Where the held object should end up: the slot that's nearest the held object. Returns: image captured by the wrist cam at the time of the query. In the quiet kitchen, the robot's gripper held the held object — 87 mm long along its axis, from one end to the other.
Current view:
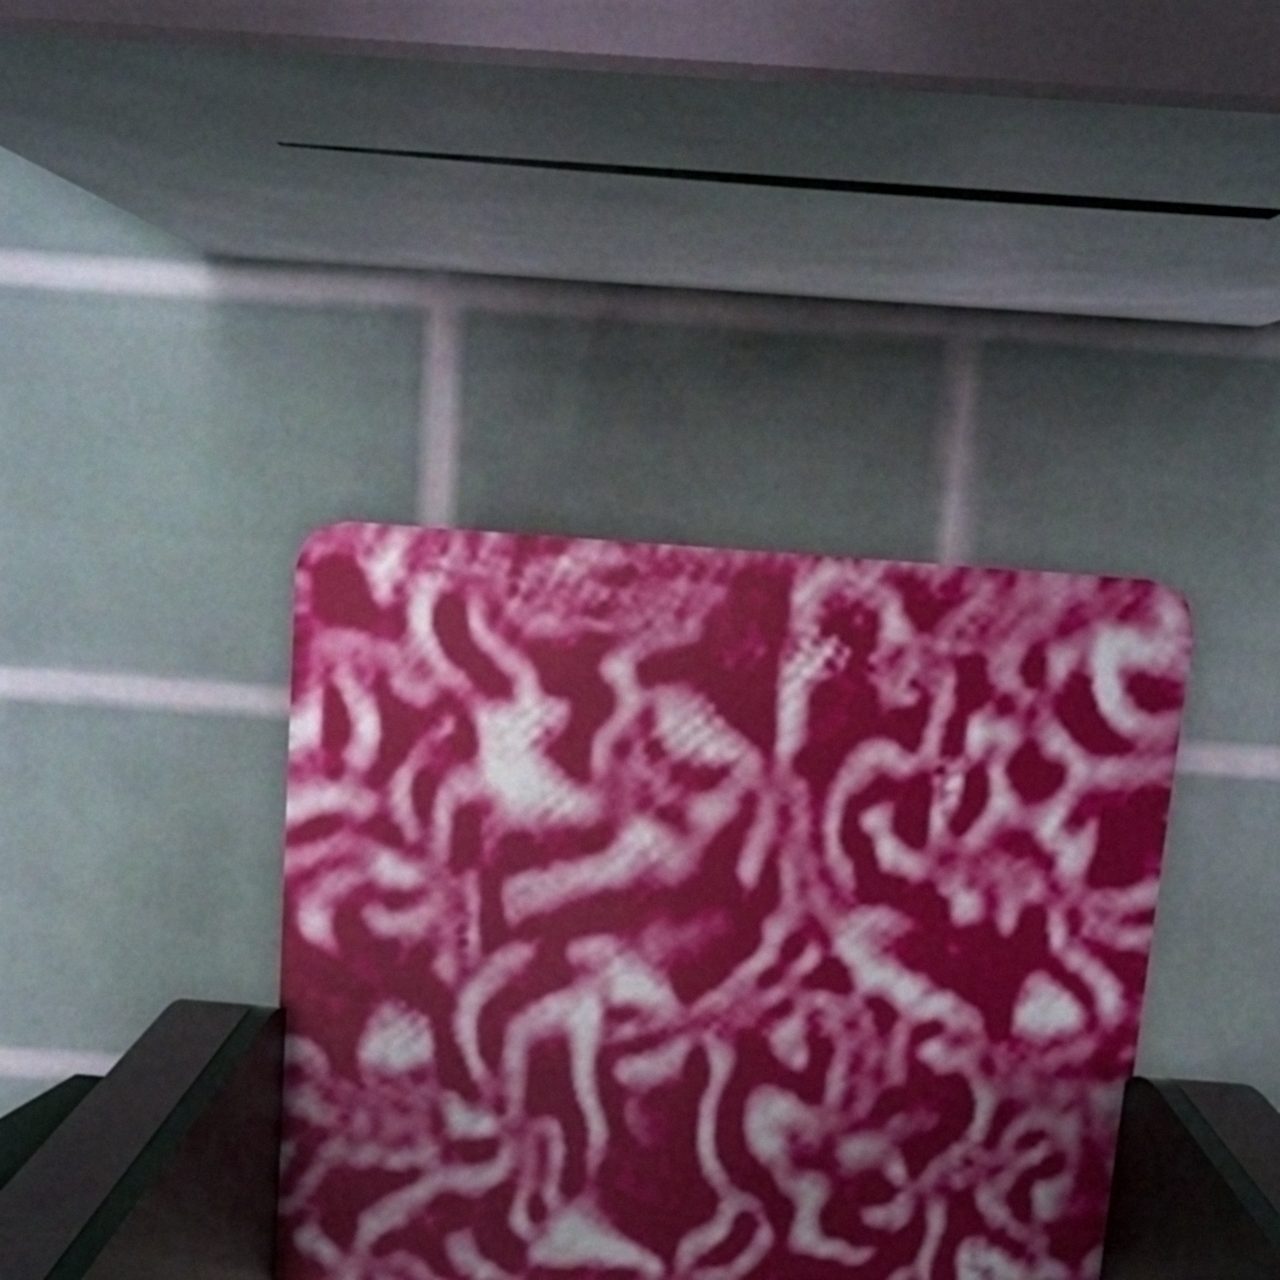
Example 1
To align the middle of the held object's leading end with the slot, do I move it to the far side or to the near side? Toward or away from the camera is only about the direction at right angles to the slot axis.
near side
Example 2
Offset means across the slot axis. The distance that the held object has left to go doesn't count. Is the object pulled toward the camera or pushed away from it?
pushed
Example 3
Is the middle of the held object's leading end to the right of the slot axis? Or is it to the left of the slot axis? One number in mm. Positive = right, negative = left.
-0.2
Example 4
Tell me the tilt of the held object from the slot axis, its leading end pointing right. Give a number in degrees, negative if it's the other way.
0
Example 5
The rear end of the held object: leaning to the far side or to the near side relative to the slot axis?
near side
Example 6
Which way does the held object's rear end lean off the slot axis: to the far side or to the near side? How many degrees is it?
near side, 2°
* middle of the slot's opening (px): (778, 182)
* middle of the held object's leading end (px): (745, 549)
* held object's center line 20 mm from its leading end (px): (720, 859)
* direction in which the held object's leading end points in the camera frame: [0.07, -0.99, -0.11]
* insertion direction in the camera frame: [0.07, -0.99, -0.14]
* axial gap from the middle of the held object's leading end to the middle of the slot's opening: 21.5 mm
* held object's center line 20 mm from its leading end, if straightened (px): (719, 855)
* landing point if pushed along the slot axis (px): (774, 190)
